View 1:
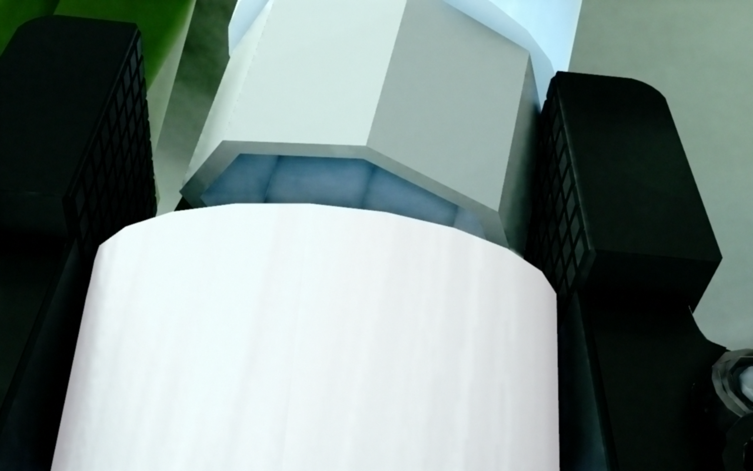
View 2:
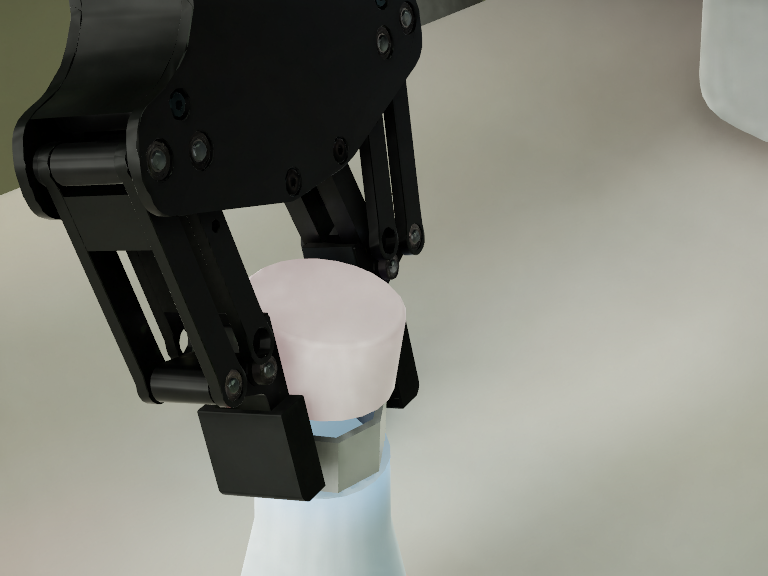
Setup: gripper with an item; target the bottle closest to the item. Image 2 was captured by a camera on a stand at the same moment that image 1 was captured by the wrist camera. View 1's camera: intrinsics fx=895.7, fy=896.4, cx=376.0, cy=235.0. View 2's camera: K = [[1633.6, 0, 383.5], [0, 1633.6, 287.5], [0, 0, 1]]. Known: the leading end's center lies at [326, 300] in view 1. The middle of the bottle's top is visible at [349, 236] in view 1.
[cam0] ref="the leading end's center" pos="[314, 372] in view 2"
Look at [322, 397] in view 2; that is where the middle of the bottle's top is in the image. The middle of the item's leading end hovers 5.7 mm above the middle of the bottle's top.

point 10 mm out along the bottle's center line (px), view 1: [312, 368]
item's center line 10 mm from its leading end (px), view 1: [312, 453]
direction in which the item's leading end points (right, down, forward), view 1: [0.06, -0.92, 0.39]
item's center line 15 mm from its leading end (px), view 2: [324, 303]
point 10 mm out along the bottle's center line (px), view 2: [322, 357]
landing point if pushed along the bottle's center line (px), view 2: [314, 395]
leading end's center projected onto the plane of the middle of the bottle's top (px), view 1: [347, 225]
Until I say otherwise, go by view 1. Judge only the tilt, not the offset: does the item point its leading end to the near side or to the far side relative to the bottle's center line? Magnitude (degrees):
near side, 2 degrees
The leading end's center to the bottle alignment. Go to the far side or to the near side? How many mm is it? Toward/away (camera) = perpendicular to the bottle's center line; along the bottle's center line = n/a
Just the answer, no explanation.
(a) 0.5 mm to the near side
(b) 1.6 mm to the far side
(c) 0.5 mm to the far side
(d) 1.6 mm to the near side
b
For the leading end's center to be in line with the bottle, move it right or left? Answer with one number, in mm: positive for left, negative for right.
-0.4
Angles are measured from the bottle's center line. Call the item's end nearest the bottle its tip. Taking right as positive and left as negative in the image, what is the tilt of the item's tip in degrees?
-10°
